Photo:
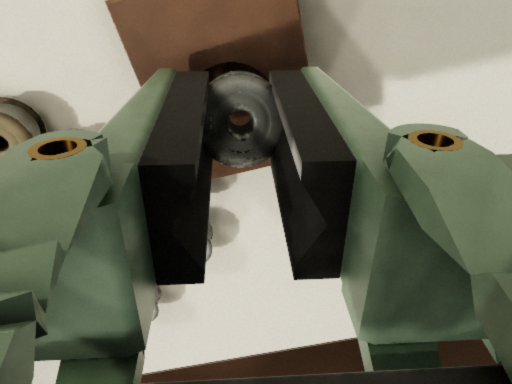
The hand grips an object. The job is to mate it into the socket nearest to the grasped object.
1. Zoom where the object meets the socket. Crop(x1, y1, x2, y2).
crop(160, 30, 370, 240)
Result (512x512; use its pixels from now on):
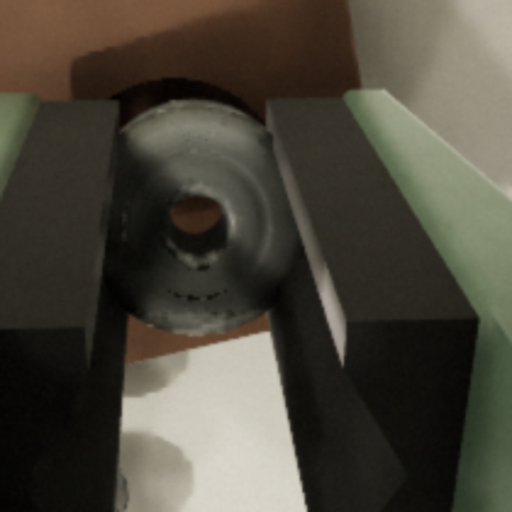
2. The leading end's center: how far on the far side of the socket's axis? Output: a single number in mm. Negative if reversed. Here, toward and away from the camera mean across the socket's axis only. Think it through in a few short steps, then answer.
Leading end at (194,206), socket at (175,188)
Gap along the axis ≈ 6.3 mm
Pushed straight in, it lands at (192,182)
Its miss has a component of 5.5 px closer to the camera
Scale that way ≈ 8.39 px/mm
Offset = 5.5 / 8.39 = 0.7 mm
Final answer: -0.7
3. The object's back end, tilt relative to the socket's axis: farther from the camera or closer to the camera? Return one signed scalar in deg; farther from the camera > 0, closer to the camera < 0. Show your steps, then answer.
If it were straight, the object would be seen about 25° from end-on
It's seen about 9° from end-on
Its back end leans 25 - 9 = 16° closer to the camera, so its leading end points farther from the camera
Final answer: -16
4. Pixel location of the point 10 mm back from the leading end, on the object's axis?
(196,223)
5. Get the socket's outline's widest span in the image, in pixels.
221 px
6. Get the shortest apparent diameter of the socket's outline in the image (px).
205 px
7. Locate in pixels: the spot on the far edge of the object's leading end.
(201,306)
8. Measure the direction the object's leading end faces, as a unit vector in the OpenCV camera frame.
[-0.06, -0.34, 0.94]
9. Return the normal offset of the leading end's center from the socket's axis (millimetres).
2.0 mm
